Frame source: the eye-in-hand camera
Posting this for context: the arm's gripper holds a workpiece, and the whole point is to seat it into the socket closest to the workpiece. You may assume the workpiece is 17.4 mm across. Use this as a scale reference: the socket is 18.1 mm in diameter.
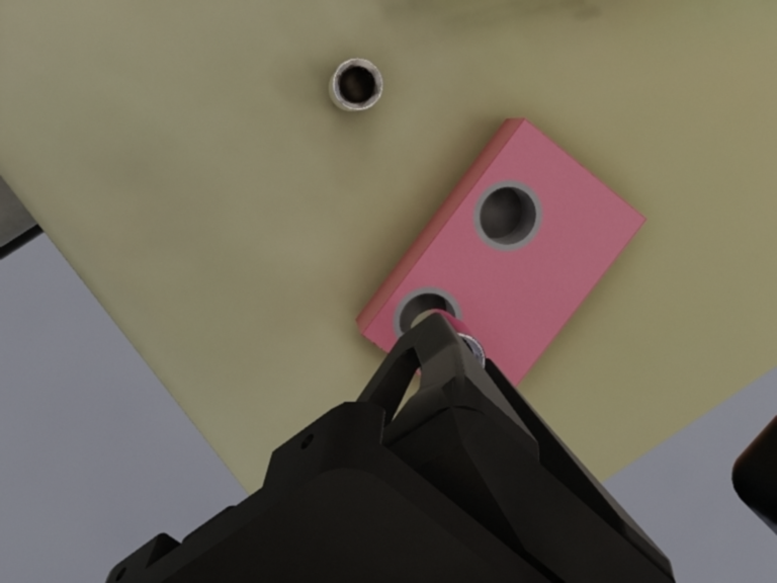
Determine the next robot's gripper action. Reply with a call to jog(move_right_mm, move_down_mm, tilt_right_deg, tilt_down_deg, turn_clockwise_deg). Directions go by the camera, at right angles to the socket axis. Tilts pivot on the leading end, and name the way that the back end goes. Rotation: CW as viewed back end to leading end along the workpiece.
jog(2.3, 2.0, -1, -5, 0)
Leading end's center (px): (433, 332)
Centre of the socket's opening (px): (427, 321)
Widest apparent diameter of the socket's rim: 57 px
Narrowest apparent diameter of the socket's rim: 55 px
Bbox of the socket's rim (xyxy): [399, 293, 455, 348]
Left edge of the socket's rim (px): (399, 322)
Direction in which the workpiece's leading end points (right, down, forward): [-0.15, -0.29, 0.95]
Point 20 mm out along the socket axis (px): (440, 337)
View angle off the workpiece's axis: 23.2°
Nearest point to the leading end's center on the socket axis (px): (441, 338)
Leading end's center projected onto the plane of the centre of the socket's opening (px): (420, 315)
